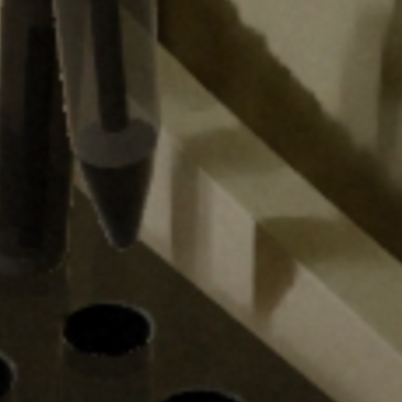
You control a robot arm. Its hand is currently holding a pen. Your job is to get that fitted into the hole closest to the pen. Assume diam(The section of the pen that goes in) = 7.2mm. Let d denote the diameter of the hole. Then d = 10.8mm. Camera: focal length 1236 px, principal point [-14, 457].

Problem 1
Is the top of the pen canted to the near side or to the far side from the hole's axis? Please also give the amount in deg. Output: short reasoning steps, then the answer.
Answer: Bottom at [124, 243]
20 mm back along its center line: [112, 102]
If it were straight, that would be at [132, 87]
The difference has a component of 12.3 px to the near side
At about 3.95 px/mm, that's 12.3 / 3.95 = 3.1 mm
Its top leans asin(3.1 / 20) = 9° that way, so its bottom points to the far side
Final answer: near side, 9°
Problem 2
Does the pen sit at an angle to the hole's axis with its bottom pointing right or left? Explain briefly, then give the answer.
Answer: Bottom at [124, 243]
20 mm back along its center line: [112, 102]
If it were straight, that would be at [132, 87]
The difference has a component of 19.2 px left
At about 9.1 px/mm, that's 19.2 / 9.1 = 2.1 mm
Its top leans asin(2.1 / 20) = 6° that way, so its bottom points right
Final answer: right
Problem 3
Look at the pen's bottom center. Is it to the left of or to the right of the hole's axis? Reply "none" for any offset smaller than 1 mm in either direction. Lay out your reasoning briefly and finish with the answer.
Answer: Bottom at [124, 243], hole at [106, 327]
Gap along the axis ≈ 8.3 mm
Pushed straight in, it lands at [121, 300]
Its miss has a component of 13.4 px right
Scale that way ≈ 8.07 px/mm
Offset = 13.4 / 8.07 = 1.7 mm
Final answer: right
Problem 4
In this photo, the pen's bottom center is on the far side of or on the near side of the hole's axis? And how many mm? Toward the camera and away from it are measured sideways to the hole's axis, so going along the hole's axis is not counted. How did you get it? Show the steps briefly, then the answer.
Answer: Bottom at [124, 243], hole at [106, 327]
Gap along the axis ≈ 8.3 mm
Pushed straight in, it lands at [121, 300]
Its miss has a component of 27.4 px to the far side
Scale that way ≈ 4.57 px/mm
Offset = 27.4 / 4.57 = 6.0 mm
Final answer: far side, 6.0 mm
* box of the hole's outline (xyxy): [62, 302, 151, 353]
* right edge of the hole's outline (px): [151, 329]
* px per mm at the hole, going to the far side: 4.7
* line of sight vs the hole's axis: 55°
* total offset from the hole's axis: 6.2 mm
